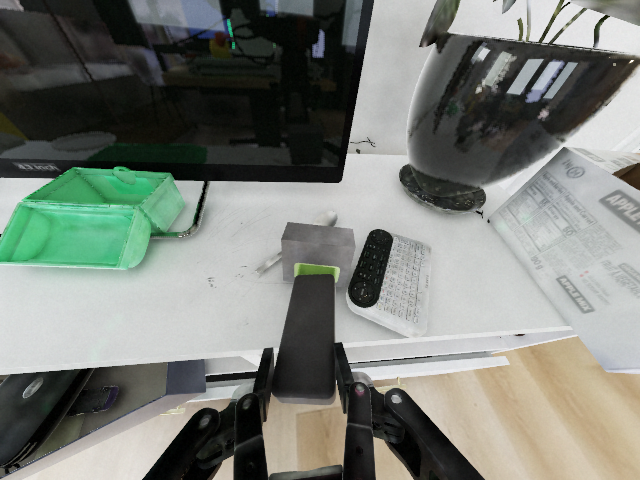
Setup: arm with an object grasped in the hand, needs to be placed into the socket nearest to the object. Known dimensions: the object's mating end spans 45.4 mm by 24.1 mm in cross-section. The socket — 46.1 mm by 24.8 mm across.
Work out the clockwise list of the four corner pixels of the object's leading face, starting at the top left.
(296, 273), (332, 272), (333, 285), (300, 286)
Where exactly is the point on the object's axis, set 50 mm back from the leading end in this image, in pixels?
(311, 320)
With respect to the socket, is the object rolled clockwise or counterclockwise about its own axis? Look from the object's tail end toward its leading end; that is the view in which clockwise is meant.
Counterclockwise
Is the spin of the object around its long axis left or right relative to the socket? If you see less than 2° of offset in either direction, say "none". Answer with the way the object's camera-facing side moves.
Left
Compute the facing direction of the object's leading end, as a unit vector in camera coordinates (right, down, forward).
[0.06, -0.61, 0.79]
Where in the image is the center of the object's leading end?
(315, 279)
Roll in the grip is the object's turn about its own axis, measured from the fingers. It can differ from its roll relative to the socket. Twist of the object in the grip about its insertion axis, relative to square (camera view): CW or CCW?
CCW
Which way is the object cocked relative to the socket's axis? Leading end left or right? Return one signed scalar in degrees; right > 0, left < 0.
0
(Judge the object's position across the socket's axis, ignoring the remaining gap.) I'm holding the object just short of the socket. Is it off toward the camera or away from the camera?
It's off away from the camera.
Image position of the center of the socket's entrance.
(316, 273)
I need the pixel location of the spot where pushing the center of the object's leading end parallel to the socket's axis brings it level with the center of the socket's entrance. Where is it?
(316, 275)
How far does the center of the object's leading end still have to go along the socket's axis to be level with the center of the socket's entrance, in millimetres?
5.9 mm
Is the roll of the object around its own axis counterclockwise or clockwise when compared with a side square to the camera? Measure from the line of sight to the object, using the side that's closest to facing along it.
Counterclockwise
